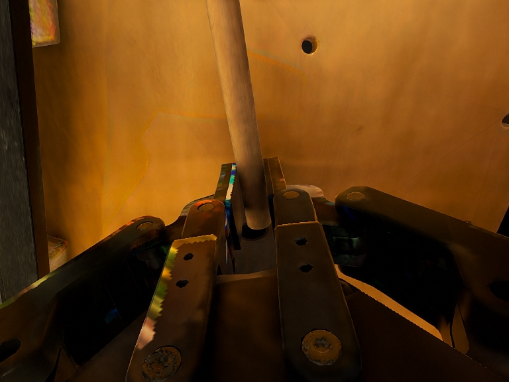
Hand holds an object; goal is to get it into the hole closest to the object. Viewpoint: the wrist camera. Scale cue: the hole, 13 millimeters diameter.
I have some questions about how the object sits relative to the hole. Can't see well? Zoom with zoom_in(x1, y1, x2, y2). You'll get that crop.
zoom_in(220, 140, 350, 270)
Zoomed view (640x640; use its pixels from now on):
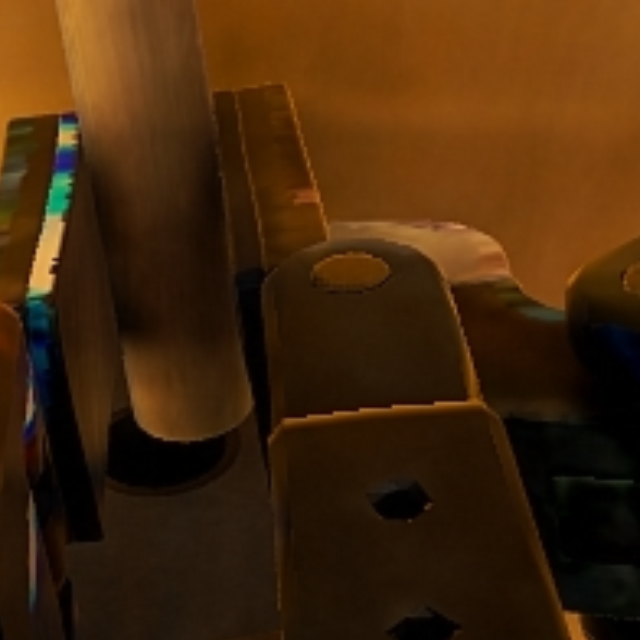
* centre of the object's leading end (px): (194, 409)
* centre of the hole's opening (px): (160, 446)
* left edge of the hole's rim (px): (93, 453)
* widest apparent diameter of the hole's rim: 133 px
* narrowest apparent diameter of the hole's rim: 80 px
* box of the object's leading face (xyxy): [135, 376, 255, 444]
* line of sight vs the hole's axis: 54°
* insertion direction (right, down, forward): [0.09, 0.87, 0.49]
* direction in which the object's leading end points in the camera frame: [0.15, 0.88, 0.46]
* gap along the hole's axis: 3.8 mm
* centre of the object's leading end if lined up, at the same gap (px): (156, 414)
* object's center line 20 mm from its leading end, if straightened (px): (177, 226)
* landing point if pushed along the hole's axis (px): (197, 442)

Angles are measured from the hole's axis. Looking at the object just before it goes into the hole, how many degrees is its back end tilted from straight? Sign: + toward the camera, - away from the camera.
-2°

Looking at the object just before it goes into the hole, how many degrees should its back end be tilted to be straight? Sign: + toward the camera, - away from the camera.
+2°

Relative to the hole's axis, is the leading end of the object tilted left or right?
right
